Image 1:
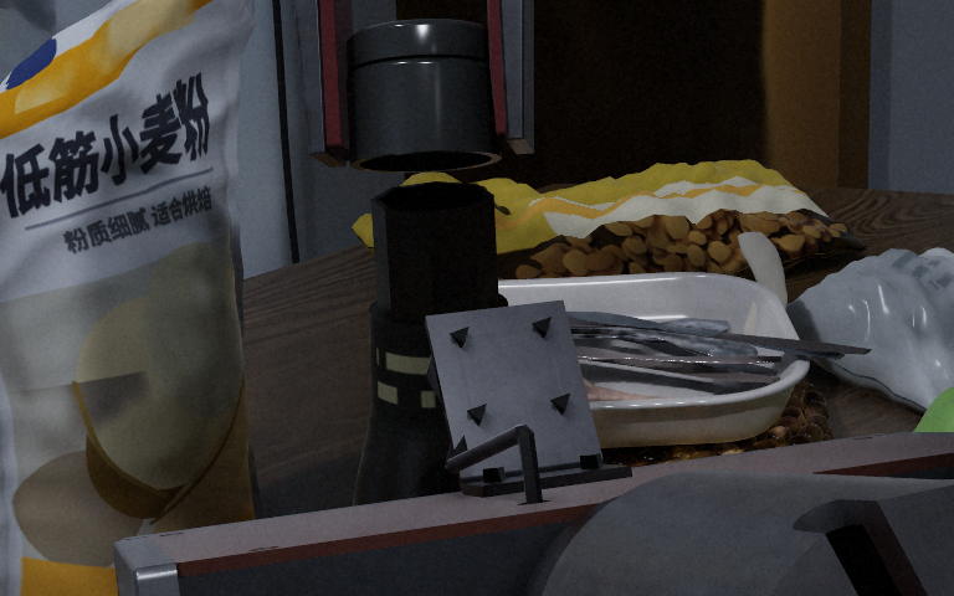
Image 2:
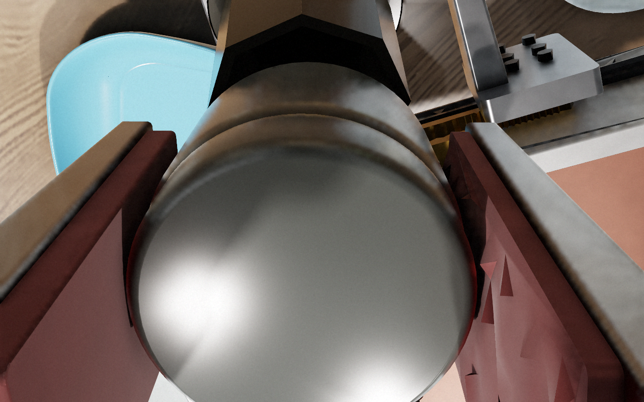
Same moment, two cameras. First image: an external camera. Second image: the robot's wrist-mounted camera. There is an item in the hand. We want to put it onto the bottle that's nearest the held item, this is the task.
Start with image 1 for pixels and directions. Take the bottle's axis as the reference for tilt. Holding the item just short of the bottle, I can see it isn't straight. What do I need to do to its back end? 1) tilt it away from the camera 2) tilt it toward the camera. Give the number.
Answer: 2
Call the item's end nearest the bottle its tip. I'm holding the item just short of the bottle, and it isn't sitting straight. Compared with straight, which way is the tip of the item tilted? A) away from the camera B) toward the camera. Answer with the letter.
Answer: B
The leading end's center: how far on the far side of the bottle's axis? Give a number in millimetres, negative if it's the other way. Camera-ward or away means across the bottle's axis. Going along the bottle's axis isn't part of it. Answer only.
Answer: -5.7
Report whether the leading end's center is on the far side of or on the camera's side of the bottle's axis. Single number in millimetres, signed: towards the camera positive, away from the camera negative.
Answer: 5.7
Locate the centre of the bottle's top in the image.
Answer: [432, 196]
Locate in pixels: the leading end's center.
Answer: [425, 162]
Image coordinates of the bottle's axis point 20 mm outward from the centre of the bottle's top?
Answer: [427, 103]
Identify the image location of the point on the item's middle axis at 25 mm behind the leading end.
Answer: [419, 42]
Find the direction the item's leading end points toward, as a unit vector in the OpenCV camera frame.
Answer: [0.05, 1.00, -0.07]
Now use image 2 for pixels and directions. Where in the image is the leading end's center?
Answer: [309, 188]
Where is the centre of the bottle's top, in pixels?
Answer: [308, 106]
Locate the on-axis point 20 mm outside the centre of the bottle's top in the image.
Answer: [312, 222]
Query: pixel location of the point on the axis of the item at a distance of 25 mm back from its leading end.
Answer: [301, 298]
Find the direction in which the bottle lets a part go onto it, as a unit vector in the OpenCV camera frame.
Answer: [-0.04, -0.71, 0.70]
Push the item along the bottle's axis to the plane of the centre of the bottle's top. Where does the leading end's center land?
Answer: [307, 141]
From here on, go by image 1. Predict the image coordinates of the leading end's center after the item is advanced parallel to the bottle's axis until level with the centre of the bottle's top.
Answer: [428, 204]
